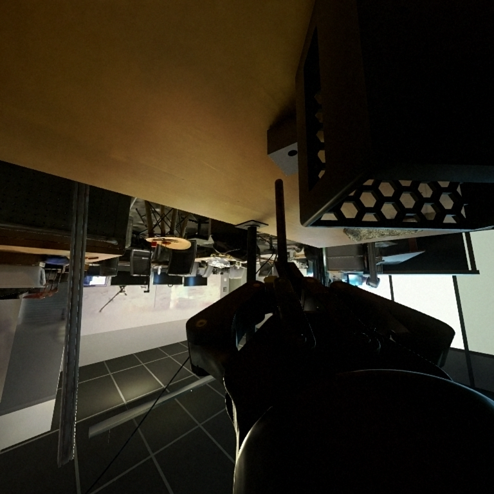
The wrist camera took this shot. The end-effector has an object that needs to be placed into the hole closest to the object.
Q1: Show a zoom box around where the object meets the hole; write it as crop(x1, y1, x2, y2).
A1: crop(240, 120, 340, 220)
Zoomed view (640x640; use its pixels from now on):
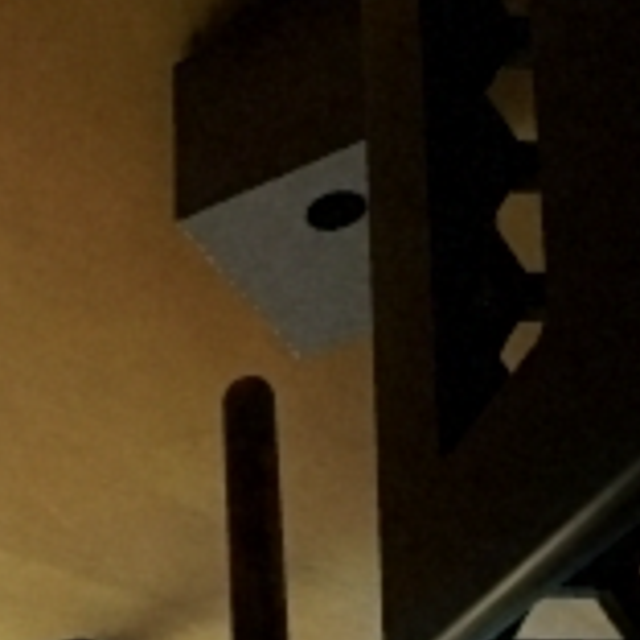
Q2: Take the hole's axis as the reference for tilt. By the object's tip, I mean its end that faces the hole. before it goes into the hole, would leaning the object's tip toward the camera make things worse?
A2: no
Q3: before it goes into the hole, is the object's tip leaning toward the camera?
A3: no
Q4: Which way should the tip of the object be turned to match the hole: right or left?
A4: Right
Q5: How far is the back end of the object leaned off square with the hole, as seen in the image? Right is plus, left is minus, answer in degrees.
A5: 2°
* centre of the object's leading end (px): [248, 388]
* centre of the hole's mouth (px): [336, 211]
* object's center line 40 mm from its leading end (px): [257, 591]
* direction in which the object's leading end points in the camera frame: [0.01, -0.95, 0.31]
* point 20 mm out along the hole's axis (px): [339, 314]
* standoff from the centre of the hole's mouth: 32.8 mm
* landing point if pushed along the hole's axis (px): [245, 219]
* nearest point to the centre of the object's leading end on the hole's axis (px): [341, 381]
